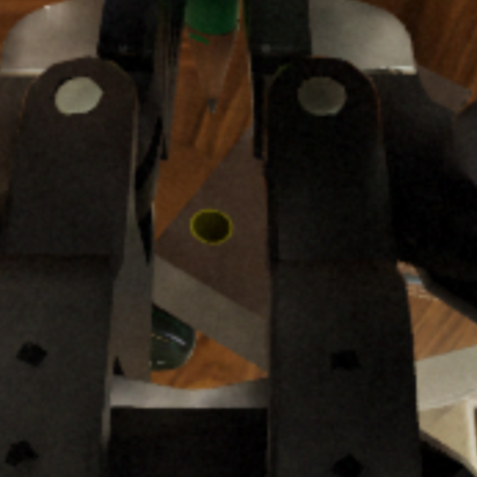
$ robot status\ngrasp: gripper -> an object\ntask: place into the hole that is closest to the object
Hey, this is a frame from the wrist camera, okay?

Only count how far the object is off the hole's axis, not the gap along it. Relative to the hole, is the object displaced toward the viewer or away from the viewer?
Away from the viewer
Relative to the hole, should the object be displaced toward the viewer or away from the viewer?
Toward the viewer
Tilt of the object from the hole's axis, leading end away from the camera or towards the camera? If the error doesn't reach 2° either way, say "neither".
neither
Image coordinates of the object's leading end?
(211, 113)
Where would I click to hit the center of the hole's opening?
(211, 226)
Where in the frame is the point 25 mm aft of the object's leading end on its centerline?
(212, 13)
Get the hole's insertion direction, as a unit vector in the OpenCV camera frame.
[0.00, 0.69, 0.73]
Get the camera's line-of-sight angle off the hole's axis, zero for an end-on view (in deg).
30°
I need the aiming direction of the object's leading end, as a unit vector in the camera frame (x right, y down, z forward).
[-0.01, 0.68, 0.73]
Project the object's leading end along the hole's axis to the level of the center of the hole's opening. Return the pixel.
(211, 211)
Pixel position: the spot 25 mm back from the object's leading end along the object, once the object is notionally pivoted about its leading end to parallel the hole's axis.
(211, 13)
